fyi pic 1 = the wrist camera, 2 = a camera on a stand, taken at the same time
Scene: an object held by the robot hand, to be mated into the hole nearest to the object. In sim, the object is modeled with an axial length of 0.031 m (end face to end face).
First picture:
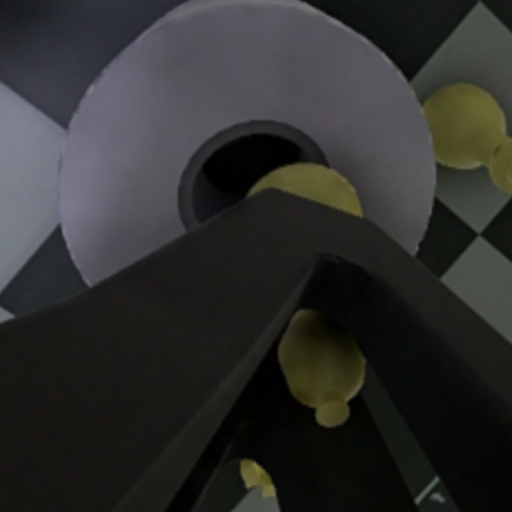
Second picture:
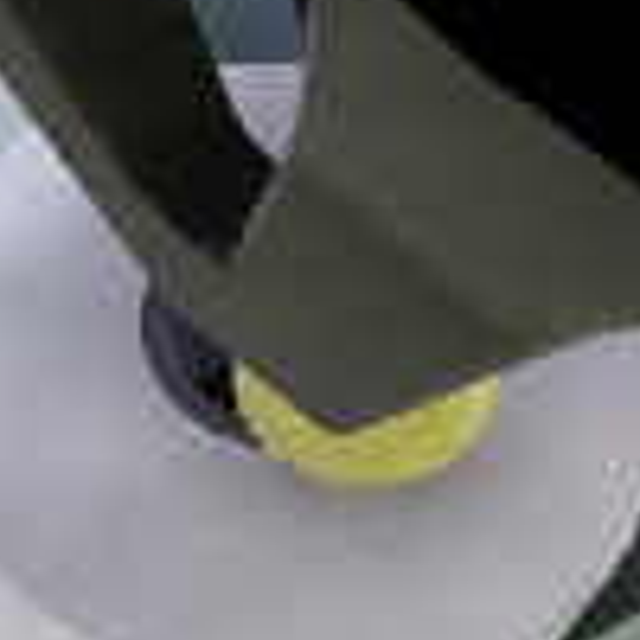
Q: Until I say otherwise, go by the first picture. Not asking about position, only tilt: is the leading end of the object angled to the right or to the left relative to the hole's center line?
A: Right
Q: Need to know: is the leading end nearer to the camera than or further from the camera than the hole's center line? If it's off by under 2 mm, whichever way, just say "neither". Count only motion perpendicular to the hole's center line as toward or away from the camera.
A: Further
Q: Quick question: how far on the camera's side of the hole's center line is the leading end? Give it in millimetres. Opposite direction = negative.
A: -4.1
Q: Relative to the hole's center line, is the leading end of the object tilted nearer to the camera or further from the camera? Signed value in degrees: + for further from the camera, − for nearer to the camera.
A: -5
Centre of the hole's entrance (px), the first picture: (256, 193)
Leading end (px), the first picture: (299, 216)
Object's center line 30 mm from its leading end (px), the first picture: (317, 398)
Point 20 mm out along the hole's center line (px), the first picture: (265, 269)
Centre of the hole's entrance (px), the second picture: (296, 321)
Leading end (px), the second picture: (363, 376)
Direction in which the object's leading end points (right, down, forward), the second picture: [-0.03, 0.59, 0.81]
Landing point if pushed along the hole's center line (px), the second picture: (359, 388)
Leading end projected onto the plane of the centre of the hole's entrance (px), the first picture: (298, 211)
